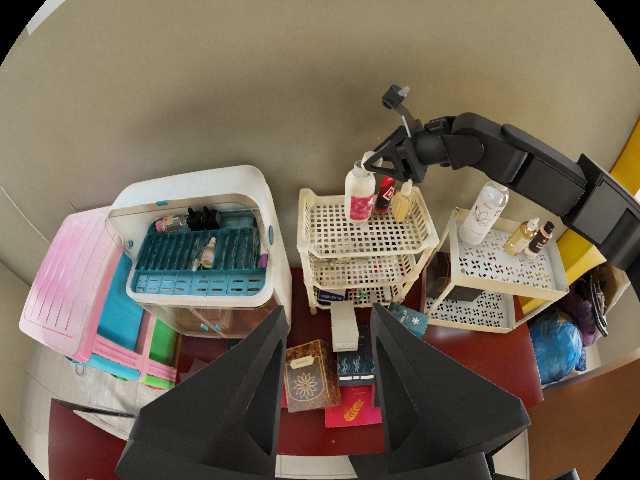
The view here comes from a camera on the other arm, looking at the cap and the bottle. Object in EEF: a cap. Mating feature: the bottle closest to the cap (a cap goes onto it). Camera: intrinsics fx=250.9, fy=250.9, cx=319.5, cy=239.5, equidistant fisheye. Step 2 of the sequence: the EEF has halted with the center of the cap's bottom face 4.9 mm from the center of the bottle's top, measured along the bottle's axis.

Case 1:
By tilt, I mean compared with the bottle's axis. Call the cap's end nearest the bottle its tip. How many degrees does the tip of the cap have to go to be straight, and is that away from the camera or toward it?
5.7°, toward the camera
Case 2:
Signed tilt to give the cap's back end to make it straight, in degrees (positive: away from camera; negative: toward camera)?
+5.7°
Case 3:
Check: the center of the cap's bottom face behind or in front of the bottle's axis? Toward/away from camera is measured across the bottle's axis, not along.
In front
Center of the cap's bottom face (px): (370, 166)
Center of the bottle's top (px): (362, 164)
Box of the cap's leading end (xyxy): [360, 159, 379, 173]
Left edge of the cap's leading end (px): (360, 163)
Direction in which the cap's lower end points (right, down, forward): [-0.12, 0.49, 0.86]
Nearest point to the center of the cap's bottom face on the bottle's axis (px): (362, 162)
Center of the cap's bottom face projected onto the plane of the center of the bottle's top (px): (370, 168)
